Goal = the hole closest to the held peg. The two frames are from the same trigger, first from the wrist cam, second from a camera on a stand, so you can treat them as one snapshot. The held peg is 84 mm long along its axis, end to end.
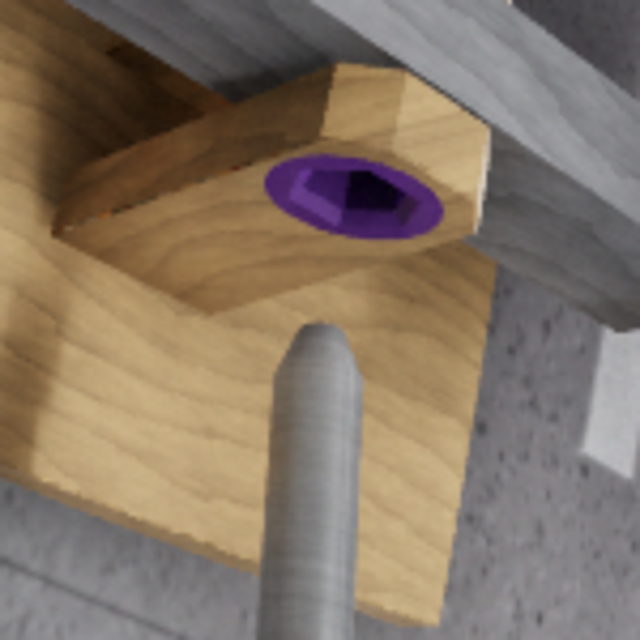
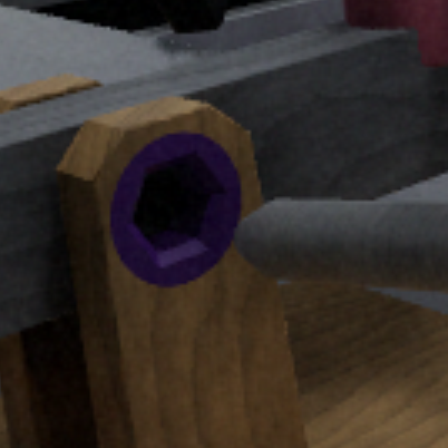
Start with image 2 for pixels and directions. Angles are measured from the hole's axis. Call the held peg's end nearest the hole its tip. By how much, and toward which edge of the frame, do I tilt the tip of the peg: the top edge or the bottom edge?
9° toward the top edge

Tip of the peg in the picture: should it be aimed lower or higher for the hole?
higher

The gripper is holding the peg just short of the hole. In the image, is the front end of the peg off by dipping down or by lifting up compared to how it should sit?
down
